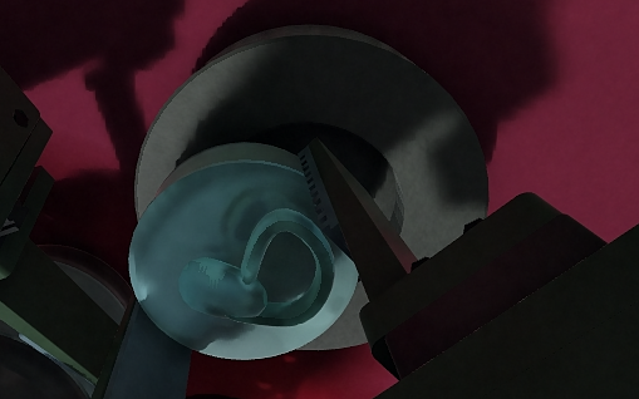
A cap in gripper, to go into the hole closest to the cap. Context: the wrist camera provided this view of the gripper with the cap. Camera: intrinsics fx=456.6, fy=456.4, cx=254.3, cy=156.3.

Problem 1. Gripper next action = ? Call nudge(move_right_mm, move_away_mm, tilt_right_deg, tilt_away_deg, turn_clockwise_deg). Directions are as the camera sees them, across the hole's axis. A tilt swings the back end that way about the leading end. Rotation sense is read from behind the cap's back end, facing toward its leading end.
nudge(19.4, -5.3, -7, 1, 0)
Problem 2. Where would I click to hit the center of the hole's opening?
(304, 214)
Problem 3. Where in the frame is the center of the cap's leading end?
(244, 231)
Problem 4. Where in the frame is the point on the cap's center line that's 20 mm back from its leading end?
(244, 265)
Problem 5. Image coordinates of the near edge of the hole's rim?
(317, 122)
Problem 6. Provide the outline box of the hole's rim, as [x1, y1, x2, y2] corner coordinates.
[209, 121, 403, 294]
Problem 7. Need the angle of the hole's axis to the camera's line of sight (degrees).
28
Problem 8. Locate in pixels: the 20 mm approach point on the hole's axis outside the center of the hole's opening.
(304, 246)
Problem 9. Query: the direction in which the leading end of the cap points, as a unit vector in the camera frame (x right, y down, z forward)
[-0.02, -0.35, 0.94]
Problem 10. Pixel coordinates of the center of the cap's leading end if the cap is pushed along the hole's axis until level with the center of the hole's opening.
(247, 221)
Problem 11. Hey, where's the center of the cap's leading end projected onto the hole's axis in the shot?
(304, 225)
